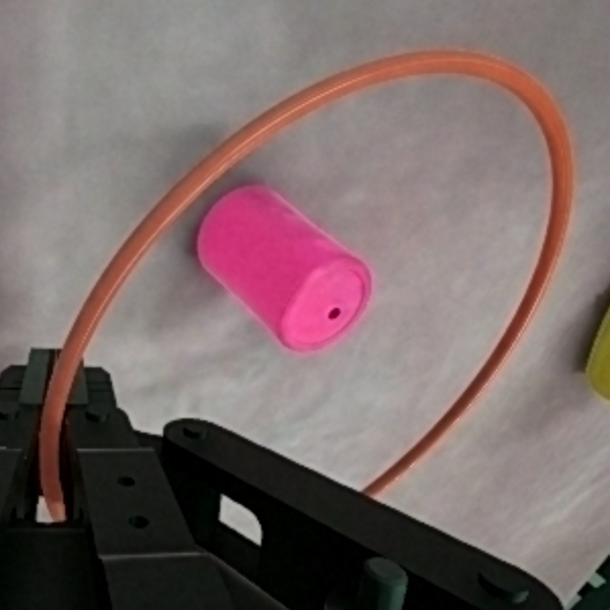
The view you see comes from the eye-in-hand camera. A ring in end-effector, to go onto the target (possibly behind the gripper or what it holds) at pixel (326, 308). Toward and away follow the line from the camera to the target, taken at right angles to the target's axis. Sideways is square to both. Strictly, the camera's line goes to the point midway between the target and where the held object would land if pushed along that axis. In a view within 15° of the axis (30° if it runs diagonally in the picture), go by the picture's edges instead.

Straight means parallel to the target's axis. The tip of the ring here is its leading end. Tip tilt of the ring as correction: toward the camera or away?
As correction, the tip should be tilted 3° away from the camera.
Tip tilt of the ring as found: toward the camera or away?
As found, the tip is tilted 3° toward the camera.
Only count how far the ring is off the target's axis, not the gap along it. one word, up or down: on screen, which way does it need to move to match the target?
up
